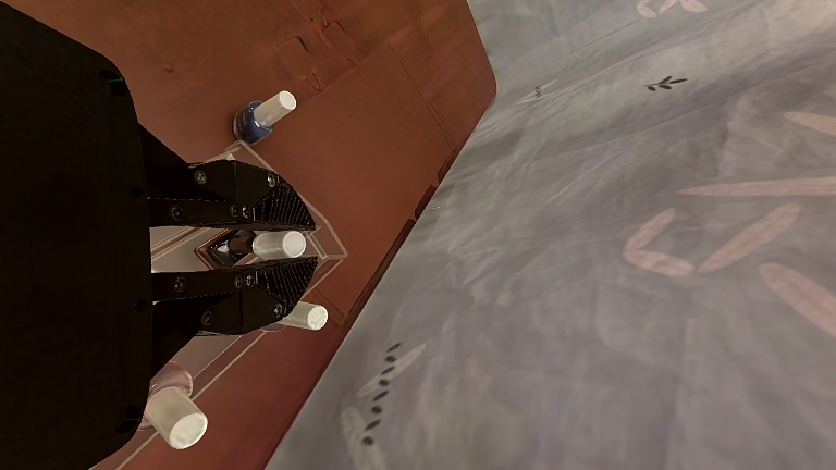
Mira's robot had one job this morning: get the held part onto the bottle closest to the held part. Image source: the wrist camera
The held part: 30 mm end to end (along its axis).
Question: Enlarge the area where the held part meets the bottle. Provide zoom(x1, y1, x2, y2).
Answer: zoom(200, 190, 310, 300)
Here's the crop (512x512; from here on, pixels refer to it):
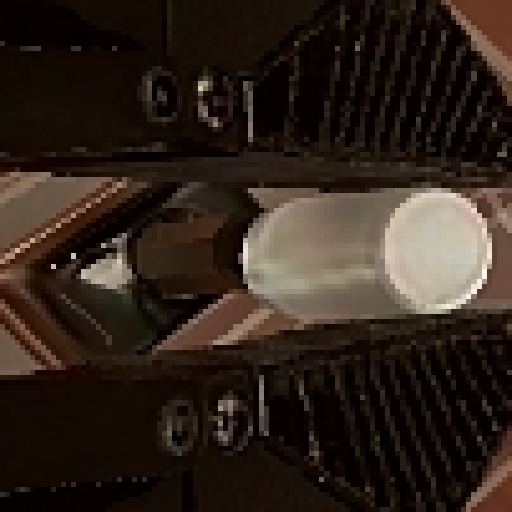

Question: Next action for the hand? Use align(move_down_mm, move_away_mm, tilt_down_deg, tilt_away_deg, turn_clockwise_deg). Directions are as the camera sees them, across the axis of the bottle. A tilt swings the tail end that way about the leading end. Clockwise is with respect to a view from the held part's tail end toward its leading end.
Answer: align(-1.9, 3.5, -1, -5, 0)
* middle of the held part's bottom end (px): (303, 259)
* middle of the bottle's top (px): (254, 250)
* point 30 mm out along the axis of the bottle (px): (353, 240)
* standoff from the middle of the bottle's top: 22.8 mm
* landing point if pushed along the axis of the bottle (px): (230, 265)
